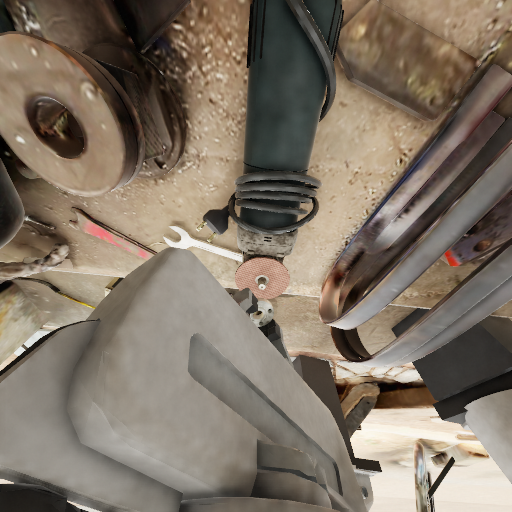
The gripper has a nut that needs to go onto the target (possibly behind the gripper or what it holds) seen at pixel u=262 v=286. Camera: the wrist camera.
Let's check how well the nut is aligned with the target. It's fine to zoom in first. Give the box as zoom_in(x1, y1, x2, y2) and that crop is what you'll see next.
zoom_in(220, 260, 320, 360)
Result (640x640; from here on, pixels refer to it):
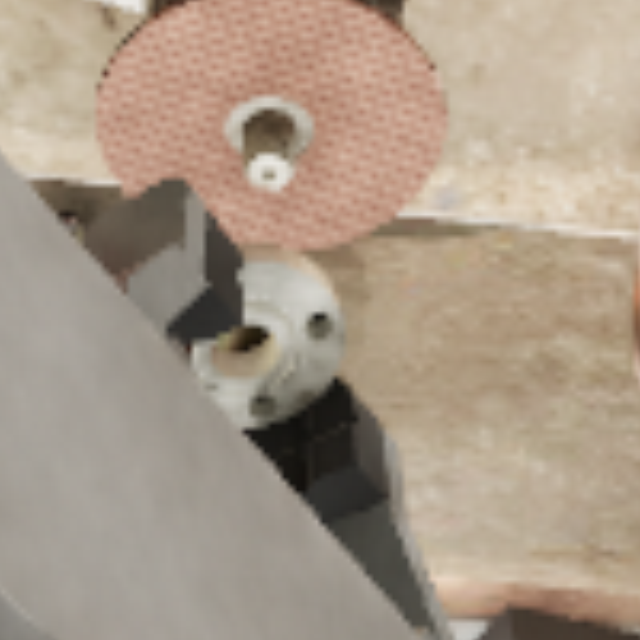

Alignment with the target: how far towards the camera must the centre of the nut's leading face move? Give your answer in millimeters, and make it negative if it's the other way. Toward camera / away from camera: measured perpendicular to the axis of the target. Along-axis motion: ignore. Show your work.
Leading end at [240, 326], target at [269, 172]
Gap along the axis ≈ 35.5 mm
Pushed straight on, it lands at [246, 162]
Its miss has a component of 10.0 px towards the camera
Scale that way ≈ 4.26 px/mm
Offset = 10.0 / 4.26 = 2.3 mm
Answer: -2.3

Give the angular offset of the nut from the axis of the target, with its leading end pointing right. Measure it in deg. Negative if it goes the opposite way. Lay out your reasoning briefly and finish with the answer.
Leading end at [240, 326]
10 mm back along its center line: [248, 370]
If it were straight, that would be at [238, 382]
The difference has a component of 10.4 px right
At about 7.05 px/mm, that's 10.4 / 7.05 = 1.5 mm
Its back end leans asin(1.5 / 10) = 9° that way, so its leading end points left
Answer: -9

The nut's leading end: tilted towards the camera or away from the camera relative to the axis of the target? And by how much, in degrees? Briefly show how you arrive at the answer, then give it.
Leading end at [240, 326]
10 mm back along its center line: [248, 370]
If it were straight, that would be at [238, 382]
The difference has a component of 10.1 px towards the camera
At about 4.53 px/mm, that's 10.1 / 4.53 = 2.2 mm
Its back end leans asin(2.2 / 10) = 13° that way, so its leading end points away from the camera
Answer: 13° away

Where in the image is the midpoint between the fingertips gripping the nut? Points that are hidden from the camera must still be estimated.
[247, 323]

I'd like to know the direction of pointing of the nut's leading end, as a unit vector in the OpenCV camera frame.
[-0.12, -0.36, 0.92]

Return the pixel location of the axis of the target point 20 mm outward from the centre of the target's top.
[268, 259]
